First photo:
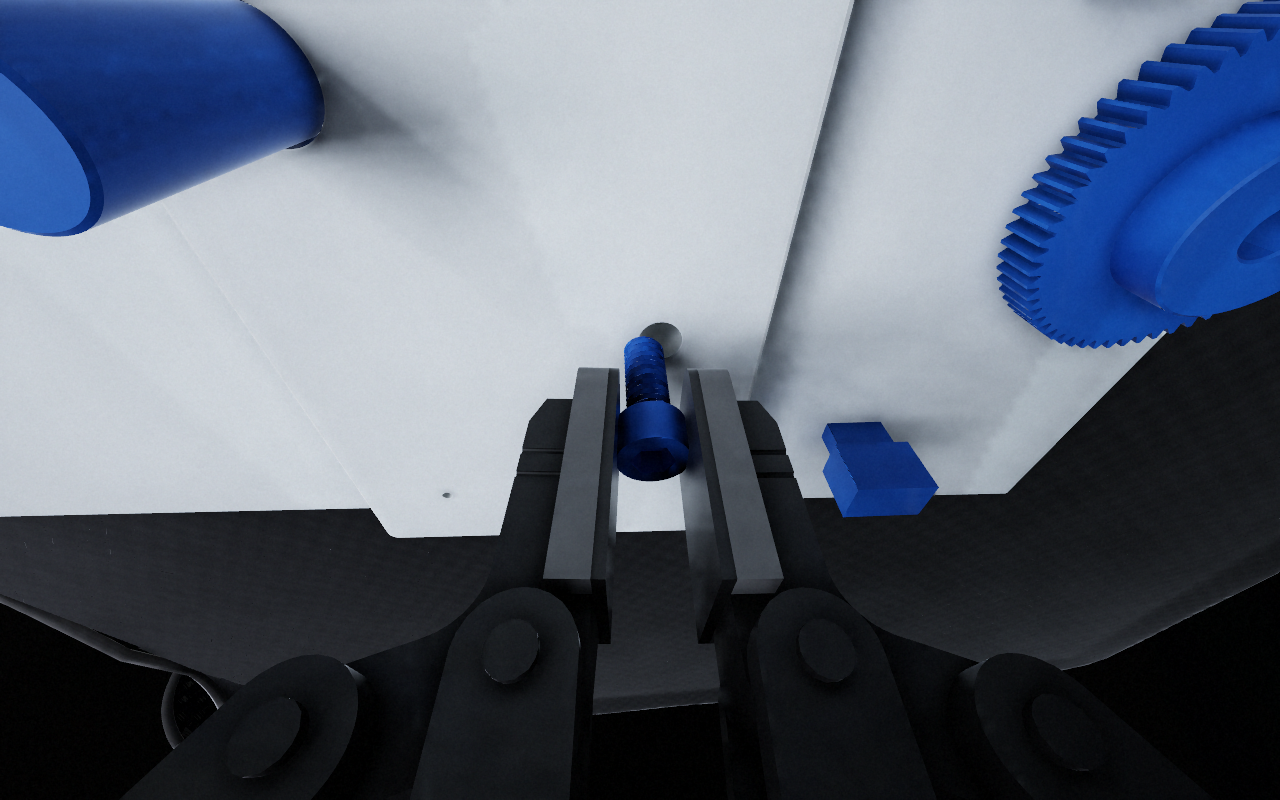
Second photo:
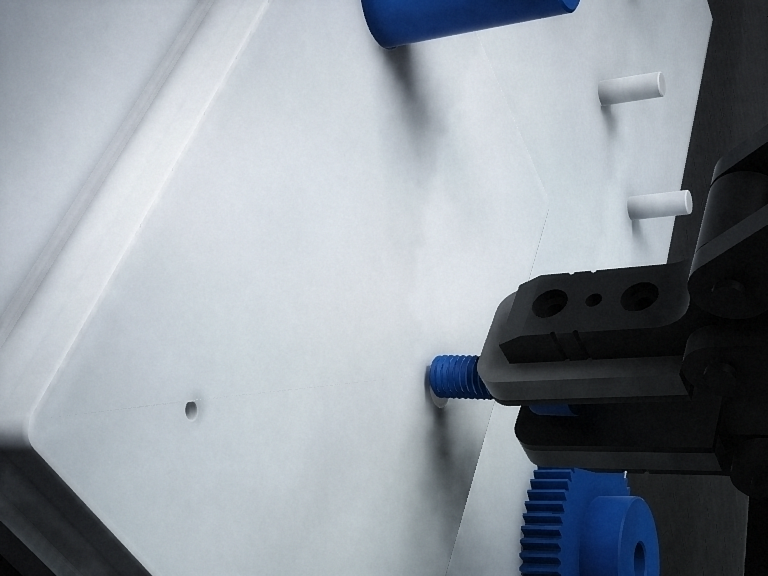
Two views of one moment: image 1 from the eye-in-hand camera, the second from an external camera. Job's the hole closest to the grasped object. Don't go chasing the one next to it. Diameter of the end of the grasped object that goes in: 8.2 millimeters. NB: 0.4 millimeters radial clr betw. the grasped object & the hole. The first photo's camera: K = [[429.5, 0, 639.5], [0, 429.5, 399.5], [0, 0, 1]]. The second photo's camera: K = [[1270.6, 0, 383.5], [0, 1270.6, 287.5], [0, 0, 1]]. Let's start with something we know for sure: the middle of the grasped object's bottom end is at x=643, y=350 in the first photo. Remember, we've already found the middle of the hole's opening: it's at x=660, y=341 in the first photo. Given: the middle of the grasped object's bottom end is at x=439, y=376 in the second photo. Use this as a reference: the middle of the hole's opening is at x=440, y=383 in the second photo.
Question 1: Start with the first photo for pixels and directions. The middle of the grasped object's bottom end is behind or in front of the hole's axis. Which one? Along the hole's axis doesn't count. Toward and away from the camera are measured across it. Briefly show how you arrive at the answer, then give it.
The first photo: leading end at x=643, y=350, hole at x=660, y=341
The second photo: leading end at x=439, y=376, hole at x=440, y=383
Let g be the gap along the axis, d the offset away from the first photo's camera, and s the offset to the right in the first photo
s ≈ -3.8 mm
In the first photo it looks 1.4 mm out along the axis: 0.57 g + 0.82 d + 0.03 s = 1.4
In the second photo it looks -0.1 mm out along the axis: 0.9 g - 0.24 d + 0.37 s = -0.1
Solving: g = 1.6 mm, d = 0.7 mm
Answer: Behind
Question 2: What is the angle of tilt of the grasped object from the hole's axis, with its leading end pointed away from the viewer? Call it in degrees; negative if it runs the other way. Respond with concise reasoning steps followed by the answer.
If it were straight, the grasped object would be seen about 36° from end-on
It's seen about 40° from end-on
Its tail end leans 40 - 36 = 4° away from the viewer, so its leading end points toward the viewer
Answer: -4
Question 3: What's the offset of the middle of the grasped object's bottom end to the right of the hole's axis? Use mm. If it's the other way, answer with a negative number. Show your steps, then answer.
Leading end at x=643, y=350, hole at x=660, y=341
Gap along the axis ≈ 1.7 mm
Pushed straight in, it lands at x=643, y=346
Its miss has a component of 17.7 px to the left
Scale that way ≈ 4.71 px/mm
Offset = 17.7 / 4.71 = 3.8 mm
Answer: -3.8
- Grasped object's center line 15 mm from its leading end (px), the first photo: x=648, y=403
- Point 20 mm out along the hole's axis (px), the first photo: x=669, y=405
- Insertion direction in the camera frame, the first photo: [-0.04, -0.67, 0.74]
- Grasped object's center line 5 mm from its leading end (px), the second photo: x=463, y=376
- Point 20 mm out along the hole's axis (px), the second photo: x=537, y=379
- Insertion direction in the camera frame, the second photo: [-0.88, 0.08, 0.47]
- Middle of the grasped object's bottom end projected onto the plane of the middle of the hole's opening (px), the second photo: x=432, y=376
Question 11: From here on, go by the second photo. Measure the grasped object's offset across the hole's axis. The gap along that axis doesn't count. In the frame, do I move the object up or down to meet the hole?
down
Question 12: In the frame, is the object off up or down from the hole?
up
